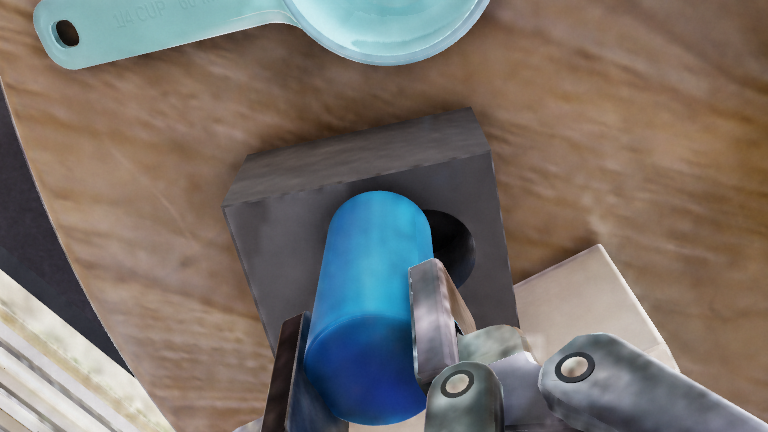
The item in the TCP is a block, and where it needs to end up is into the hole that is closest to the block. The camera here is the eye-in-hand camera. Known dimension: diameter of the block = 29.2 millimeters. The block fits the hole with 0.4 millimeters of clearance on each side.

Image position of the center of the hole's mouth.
[424, 256]
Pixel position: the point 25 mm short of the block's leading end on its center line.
[377, 283]
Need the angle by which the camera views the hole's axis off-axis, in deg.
28
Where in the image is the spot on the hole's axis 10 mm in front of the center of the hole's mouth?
[427, 273]
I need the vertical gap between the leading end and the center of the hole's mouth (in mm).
2.1
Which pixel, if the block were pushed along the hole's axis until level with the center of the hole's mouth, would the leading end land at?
[379, 233]
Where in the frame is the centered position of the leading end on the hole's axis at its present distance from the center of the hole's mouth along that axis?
[425, 259]
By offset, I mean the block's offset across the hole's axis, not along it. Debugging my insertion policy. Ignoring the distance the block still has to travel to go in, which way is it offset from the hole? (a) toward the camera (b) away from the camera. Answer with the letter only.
a
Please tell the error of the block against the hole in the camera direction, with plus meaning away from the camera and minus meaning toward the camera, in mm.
-8.4 mm
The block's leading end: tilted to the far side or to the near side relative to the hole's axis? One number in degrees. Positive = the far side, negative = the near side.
-1
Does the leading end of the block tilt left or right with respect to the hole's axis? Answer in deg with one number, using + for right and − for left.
1
